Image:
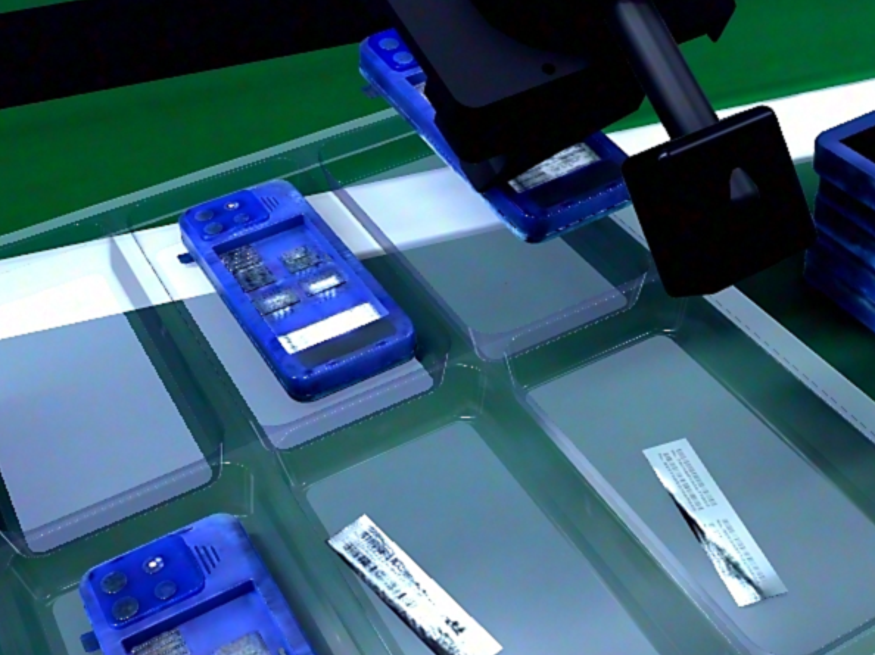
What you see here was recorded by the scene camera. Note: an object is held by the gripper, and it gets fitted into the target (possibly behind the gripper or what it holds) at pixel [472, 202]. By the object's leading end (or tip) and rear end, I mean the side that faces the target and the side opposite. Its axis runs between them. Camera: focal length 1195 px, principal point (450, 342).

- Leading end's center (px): (486, 133)
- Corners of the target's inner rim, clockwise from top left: (306, 147), (464, 95), (664, 265), (482, 341)
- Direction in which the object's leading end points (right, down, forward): [-0.03, 0.66, 0.75]
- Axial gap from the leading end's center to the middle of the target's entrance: 37.5 mm
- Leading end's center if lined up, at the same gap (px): (468, 125)
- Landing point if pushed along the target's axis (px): (489, 210)

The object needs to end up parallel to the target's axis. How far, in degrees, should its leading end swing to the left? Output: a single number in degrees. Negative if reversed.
-5

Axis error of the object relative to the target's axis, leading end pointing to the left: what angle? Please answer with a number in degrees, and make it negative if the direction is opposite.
5

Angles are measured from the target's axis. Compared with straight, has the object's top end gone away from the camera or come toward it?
Toward

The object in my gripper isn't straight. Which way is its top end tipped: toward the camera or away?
Toward the camera.

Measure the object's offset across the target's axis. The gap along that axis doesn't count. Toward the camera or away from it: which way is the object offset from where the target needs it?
Toward

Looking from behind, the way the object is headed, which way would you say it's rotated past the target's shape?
Counterclockwise.

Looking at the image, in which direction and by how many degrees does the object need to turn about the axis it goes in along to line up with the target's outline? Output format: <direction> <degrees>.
clockwise 3

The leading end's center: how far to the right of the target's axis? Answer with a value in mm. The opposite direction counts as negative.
7.1

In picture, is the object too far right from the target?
Yes
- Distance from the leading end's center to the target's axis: 9.5 mm
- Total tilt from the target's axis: 8°
